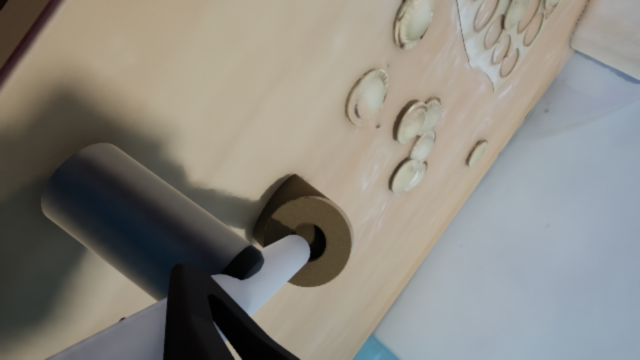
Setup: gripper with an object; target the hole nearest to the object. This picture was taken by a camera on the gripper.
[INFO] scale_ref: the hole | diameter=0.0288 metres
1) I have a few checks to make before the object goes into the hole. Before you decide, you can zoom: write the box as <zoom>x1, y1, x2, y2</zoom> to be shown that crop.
<zoom>230, 200, 350, 320</zoom>
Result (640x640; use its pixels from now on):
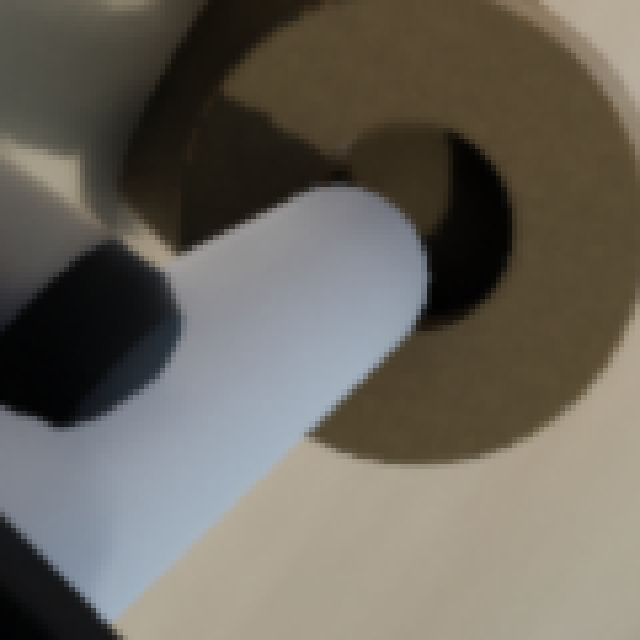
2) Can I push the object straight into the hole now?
Not yet. Shift the object 8.9 mm right and 6.3 mm up in the image. Then slide it straight in.
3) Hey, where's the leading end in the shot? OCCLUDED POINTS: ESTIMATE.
[340, 274]
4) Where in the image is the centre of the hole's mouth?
[408, 226]
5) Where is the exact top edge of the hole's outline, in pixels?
[408, 120]
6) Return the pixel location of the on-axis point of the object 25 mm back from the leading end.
[297, 305]
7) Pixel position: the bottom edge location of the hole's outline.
[408, 332]
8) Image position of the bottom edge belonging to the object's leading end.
[339, 364]
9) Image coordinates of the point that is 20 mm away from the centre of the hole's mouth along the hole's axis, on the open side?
[379, 250]
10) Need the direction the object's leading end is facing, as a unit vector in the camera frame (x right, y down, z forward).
[0.15, 0.01, 0.99]
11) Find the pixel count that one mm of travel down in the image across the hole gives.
7.3
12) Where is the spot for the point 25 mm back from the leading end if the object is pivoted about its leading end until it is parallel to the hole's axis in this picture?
[297, 309]
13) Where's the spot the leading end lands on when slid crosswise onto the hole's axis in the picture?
[404, 229]
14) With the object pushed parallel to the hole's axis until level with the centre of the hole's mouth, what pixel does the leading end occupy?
[344, 271]
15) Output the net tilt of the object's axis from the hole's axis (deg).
1
